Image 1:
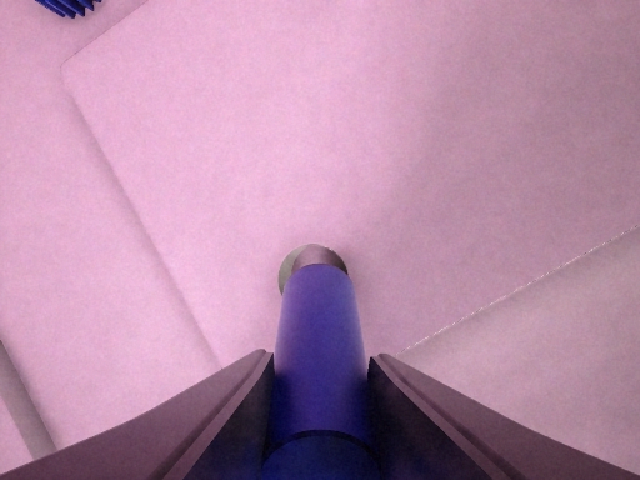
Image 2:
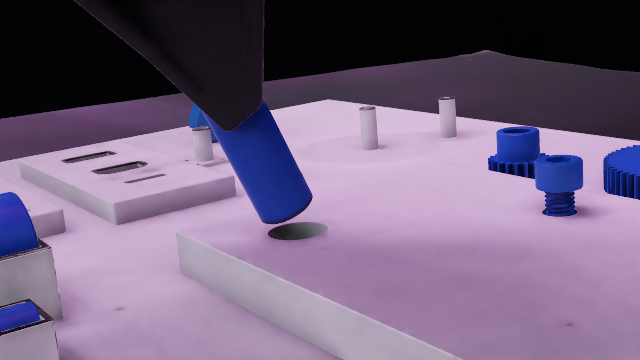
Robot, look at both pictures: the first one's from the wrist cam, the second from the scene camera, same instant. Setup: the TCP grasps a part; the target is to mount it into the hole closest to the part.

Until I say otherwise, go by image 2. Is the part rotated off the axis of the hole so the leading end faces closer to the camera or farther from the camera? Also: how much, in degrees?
Farther, 10°

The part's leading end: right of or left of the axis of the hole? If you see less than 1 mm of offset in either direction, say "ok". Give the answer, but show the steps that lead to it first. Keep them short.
Leading end at (287, 208), hole at (298, 230)
Gap along the axis ≈ 7.4 mm
Pushed straight in, it lands at (289, 233)
Its miss has a component of 8.7 px left
Scale that way ≈ 3.56 px/mm
Offset = 8.7 / 3.56 = 2.4 mm
Final answer: Left

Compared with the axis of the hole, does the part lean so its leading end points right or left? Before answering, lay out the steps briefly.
Leading end at (287, 208)
20 mm back along its center line: (255, 148)
If it were straight, that would be at (280, 137)
The difference has a component of 25.4 px left
At about 3.71 px/mm, that's 25.4 / 3.71 = 6.8 mm
Its rear end leans asin(6.8 / 20) = 20° that way, so its leading end points right
Final answer: Right

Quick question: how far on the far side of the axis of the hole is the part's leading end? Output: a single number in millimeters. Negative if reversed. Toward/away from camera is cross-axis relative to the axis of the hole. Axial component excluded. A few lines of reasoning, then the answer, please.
Image 2: leading end at (287, 208), hole at (298, 230)
Image 1: leading end at (319, 295), hole at (312, 280)
Let g be the gap along the axis, d the offset away from image 2's camera, and s the offset to the right in image 2
s ≈ -2.5 mm
In image 2 it looks 6.3 mm out along the axis: 0.96 g + 0.29 d = 6.3
In image 1 it looks 0.4 mm out along the axis: 0.21 g + 0.84 d - 0.49 s = 0.4
Solving: g = 7.4 mm, d = -2.8 mm
Final answer: -2.8
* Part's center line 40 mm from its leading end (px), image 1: (320, 429)
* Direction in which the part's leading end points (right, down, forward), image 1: [-0.01, -0.36, 0.93]
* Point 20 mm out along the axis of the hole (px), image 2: (291, 161)
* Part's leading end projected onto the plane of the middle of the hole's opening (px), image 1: (324, 291)

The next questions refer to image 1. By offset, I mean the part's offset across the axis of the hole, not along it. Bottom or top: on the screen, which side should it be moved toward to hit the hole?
top

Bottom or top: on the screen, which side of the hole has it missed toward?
bottom
